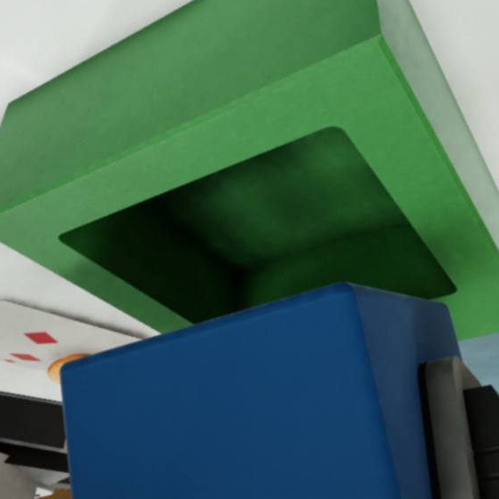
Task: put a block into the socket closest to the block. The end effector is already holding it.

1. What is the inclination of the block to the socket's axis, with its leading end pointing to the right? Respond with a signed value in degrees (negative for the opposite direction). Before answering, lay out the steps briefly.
Leading end at (271, 329)
30 mm back along its center line: (299, 473)
If it were straight, that would be at (269, 473)
The difference has a component of 30.4 px to the right
At about 5.07 px/mm, that's 30.4 / 5.07 = 6.0 mm
Its back end leans asin(6.0 / 30) = 12° that way, so its leading end points to the left
Answer: -12

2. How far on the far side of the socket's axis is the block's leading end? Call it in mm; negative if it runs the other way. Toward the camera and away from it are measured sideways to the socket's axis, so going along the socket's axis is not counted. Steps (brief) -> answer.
Leading end at (271, 329), socket at (271, 266)
Gap along the axis ≈ 14.7 mm
Pushed straight in, it lands at (272, 271)
Its miss has a component of 4.3 px further from the camera
Scale that way ≈ 2.26 px/mm
Offset = 4.3 / 2.26 = 1.9 mm
Answer: +1.9

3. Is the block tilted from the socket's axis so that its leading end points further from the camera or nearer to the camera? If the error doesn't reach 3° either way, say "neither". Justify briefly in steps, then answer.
If it were straight, the block would be seen about 64° from end-on
It's seen about 83° from end-on
Its back end leans 83 - 64 = 19° further from the camera, so its leading end points nearer to the camera
Answer: nearer
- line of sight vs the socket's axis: 59°
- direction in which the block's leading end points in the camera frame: [-0.19, -0.95, 0.26]
